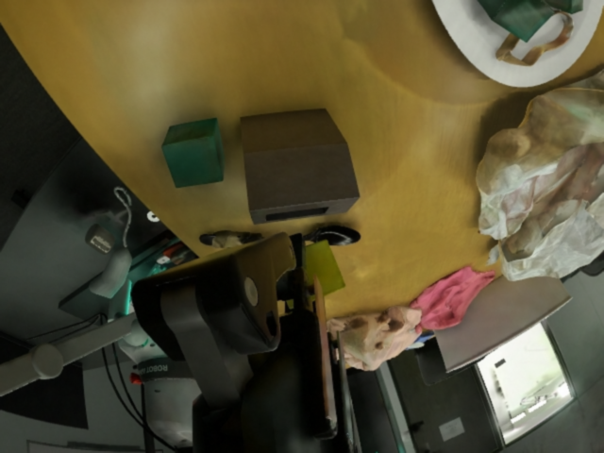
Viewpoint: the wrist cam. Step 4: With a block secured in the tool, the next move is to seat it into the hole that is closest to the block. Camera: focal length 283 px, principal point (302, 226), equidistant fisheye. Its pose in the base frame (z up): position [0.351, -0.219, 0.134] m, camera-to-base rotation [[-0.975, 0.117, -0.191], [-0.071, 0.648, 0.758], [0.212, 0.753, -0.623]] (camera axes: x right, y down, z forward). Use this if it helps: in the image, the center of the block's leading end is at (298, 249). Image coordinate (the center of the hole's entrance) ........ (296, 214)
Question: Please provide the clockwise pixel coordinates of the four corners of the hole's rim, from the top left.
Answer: (264, 214), (329, 206), (325, 213), (265, 221)

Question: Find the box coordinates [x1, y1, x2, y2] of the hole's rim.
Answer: [264, 206, 329, 221]

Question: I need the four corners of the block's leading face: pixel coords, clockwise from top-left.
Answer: (269, 258), (326, 237), (326, 240), (273, 260)

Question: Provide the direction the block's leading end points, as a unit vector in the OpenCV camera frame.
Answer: [-0.35, -0.91, 0.19]

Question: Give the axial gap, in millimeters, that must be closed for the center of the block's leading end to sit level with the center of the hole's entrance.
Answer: 19.1 mm

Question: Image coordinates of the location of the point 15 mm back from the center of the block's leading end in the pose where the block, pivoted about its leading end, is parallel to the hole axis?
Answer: (303, 276)

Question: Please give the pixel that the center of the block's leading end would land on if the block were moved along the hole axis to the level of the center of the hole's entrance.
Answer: (293, 216)

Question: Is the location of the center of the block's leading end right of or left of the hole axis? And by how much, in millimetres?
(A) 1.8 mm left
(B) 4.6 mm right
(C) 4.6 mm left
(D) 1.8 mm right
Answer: A

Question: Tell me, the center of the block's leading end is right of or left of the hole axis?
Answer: Left

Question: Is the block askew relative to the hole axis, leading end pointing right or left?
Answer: Left

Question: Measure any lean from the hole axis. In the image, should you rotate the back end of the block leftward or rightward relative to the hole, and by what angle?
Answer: Leftward, 12°

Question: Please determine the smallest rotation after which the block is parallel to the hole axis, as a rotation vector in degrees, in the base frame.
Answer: [-2, 10, -5]

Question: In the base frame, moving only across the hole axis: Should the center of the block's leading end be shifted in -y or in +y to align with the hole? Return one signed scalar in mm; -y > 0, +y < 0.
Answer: 3.1

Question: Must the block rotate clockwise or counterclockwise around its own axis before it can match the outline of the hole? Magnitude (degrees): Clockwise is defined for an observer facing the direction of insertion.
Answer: Clockwise, 10°

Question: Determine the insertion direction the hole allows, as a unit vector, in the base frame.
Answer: [0.00, -0.46, -0.89]
